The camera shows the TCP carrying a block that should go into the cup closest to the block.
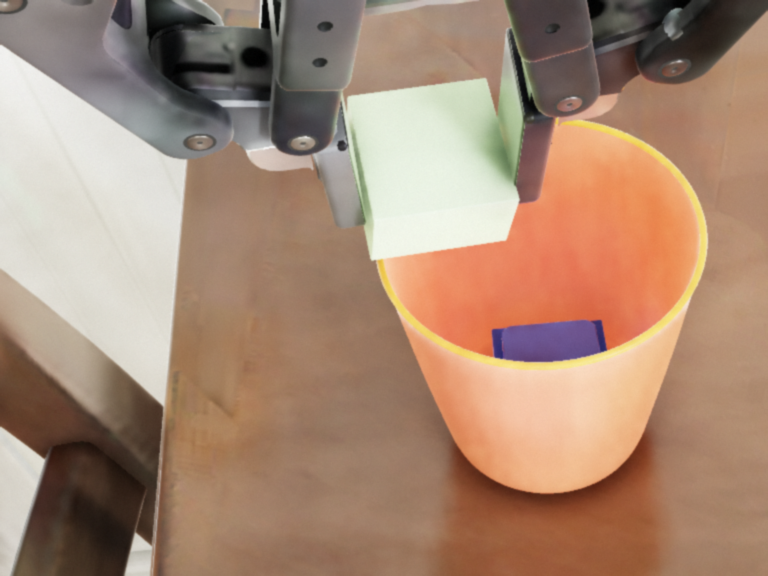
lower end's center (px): (425, 190)
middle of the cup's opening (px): (537, 231)
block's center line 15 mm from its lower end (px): (430, 156)
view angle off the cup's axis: 40°
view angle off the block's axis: 30°
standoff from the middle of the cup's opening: 12.4 mm
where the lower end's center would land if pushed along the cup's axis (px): (431, 225)
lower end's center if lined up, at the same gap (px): (535, 196)
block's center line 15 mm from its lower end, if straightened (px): (417, 144)

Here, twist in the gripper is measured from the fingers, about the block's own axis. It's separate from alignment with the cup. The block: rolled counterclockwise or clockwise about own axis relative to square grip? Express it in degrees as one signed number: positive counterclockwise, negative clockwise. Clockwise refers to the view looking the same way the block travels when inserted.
4

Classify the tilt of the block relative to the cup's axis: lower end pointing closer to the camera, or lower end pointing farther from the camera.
farther

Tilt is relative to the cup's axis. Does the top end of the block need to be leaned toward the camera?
No

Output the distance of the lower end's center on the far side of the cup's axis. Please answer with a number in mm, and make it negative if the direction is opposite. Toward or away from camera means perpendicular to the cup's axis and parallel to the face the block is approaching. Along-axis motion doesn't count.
5.8

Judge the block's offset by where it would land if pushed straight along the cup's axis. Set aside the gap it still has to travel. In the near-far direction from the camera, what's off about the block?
It's too far from the camera.

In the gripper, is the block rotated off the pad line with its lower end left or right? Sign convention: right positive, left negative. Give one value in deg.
-6

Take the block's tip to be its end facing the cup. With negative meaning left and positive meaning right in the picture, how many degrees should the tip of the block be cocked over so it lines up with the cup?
10°

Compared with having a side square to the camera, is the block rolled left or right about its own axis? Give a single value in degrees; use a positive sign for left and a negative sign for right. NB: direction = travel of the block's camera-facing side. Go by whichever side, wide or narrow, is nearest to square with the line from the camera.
-20
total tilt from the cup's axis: 17°
